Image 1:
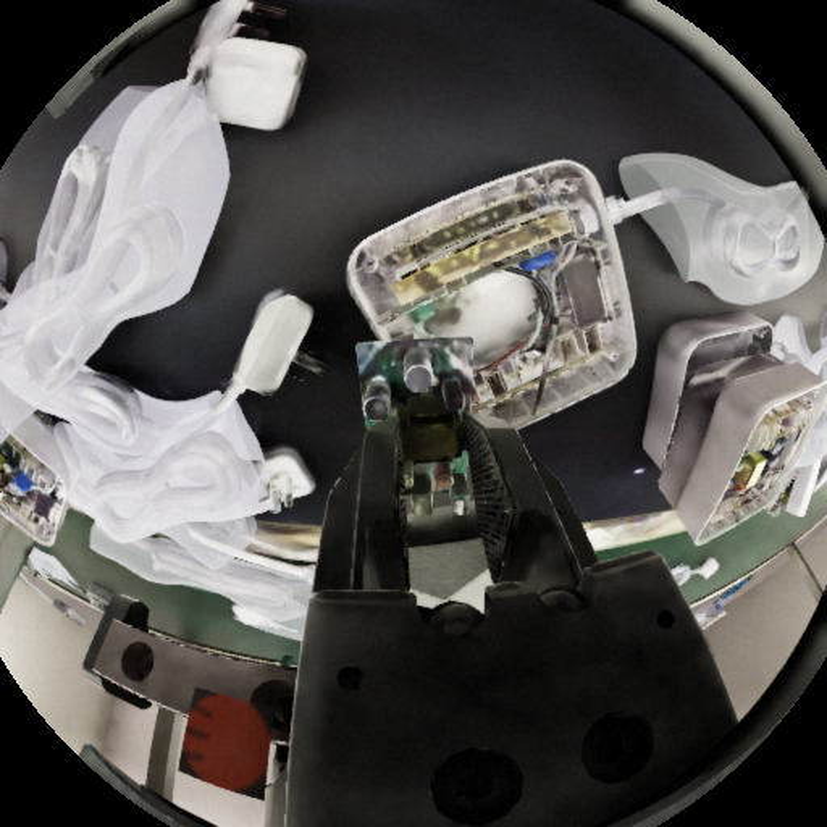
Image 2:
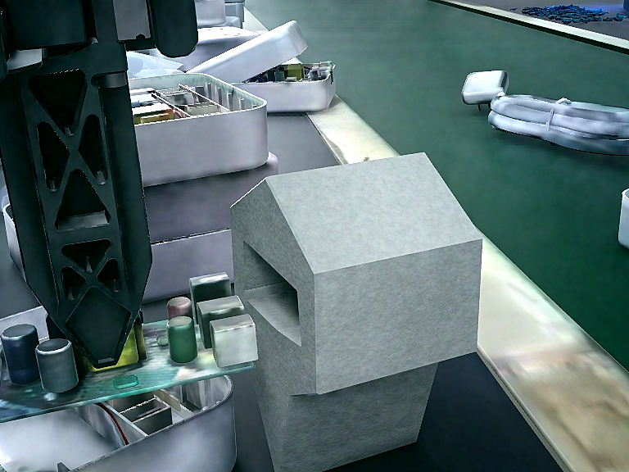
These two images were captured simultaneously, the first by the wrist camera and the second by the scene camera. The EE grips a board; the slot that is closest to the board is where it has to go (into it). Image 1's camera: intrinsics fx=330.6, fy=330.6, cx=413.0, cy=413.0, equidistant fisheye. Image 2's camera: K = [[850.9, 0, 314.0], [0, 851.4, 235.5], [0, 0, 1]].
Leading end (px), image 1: (422, 505)
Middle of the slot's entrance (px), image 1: (435, 526)
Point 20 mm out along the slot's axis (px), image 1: (427, 492)
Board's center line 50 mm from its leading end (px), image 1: (417, 384)
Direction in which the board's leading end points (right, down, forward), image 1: [0.04, 0.86, 0.51]
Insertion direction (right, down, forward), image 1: [0.19, 0.82, 0.54]
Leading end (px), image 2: (243, 319)
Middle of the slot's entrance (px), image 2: (269, 293)
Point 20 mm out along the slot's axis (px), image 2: (199, 308)
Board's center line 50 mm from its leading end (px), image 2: (47, 356)
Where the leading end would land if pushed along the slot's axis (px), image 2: (275, 311)
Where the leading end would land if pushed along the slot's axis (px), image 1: (426, 519)
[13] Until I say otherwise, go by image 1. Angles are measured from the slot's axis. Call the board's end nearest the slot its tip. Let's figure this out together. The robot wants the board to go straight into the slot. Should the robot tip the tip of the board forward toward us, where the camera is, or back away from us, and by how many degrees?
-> Back away from us, 2 degrees.
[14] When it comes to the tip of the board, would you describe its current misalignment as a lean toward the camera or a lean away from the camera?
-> Toward
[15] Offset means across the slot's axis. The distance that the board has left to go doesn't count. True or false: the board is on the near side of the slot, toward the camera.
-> False
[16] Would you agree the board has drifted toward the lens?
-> No
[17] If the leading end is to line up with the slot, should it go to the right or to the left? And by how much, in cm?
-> Right, 0.31 cm
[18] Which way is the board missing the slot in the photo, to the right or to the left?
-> It's missing it to the left.
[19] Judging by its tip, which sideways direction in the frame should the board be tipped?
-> Right
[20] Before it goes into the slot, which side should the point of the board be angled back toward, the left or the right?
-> It should be angled back toward the right.
